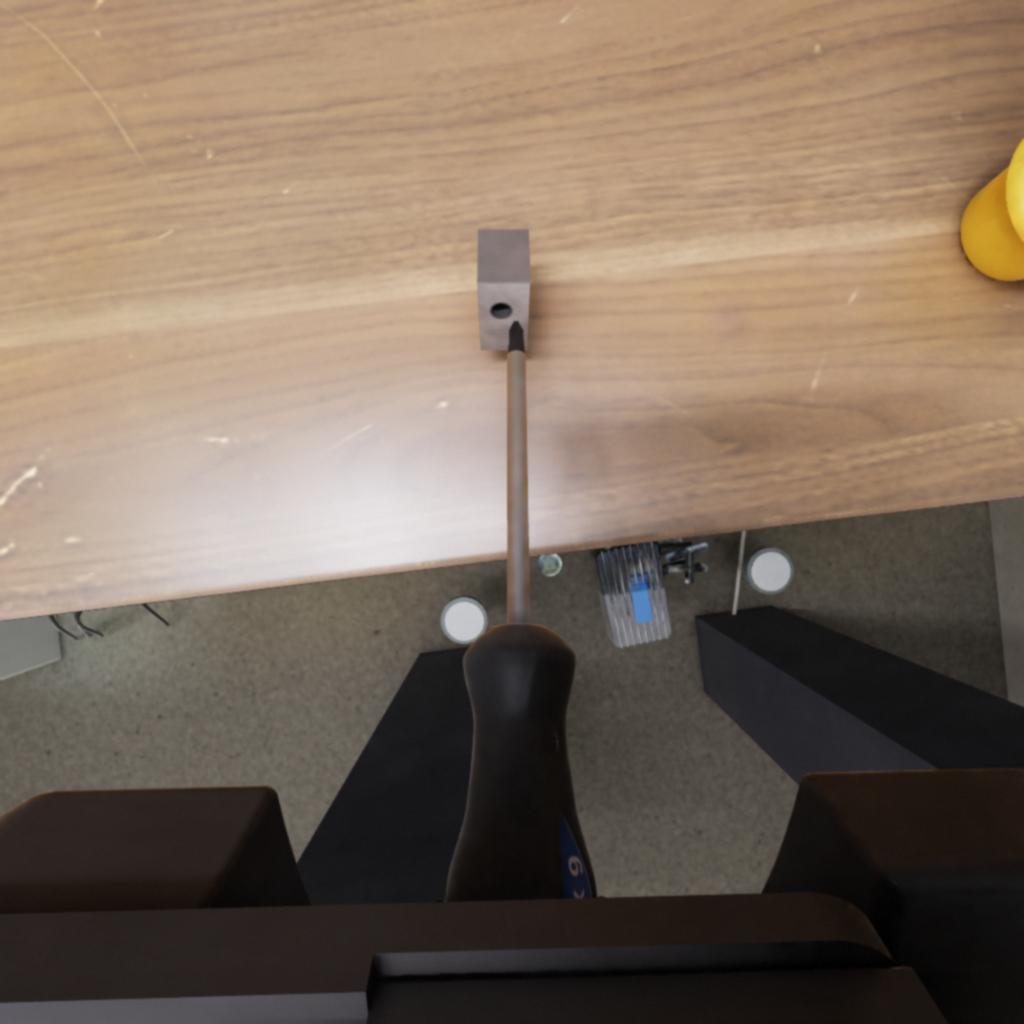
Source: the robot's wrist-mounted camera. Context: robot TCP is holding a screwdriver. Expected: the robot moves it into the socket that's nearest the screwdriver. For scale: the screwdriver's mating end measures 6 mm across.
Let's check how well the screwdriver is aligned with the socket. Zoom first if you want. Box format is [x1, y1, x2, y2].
[450, 280, 550, 380]
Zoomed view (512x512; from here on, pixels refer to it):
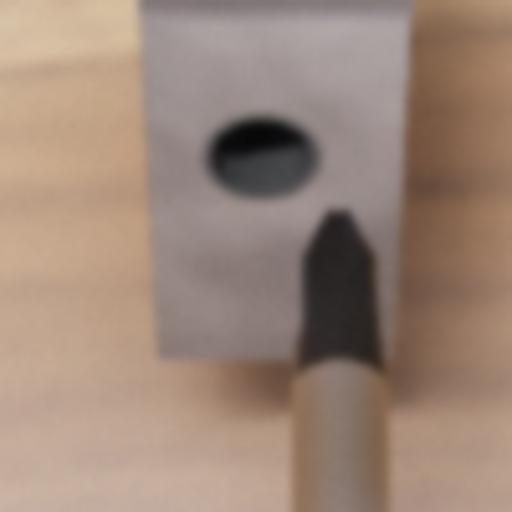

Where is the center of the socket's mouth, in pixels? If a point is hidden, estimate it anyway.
[261, 158]

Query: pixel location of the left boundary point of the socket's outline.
[209, 158]

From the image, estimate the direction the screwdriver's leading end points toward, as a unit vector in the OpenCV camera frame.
[0.00, -0.91, 0.41]

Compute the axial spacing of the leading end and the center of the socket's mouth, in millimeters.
5.2 mm

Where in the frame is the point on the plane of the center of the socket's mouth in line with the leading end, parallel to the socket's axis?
[337, 153]
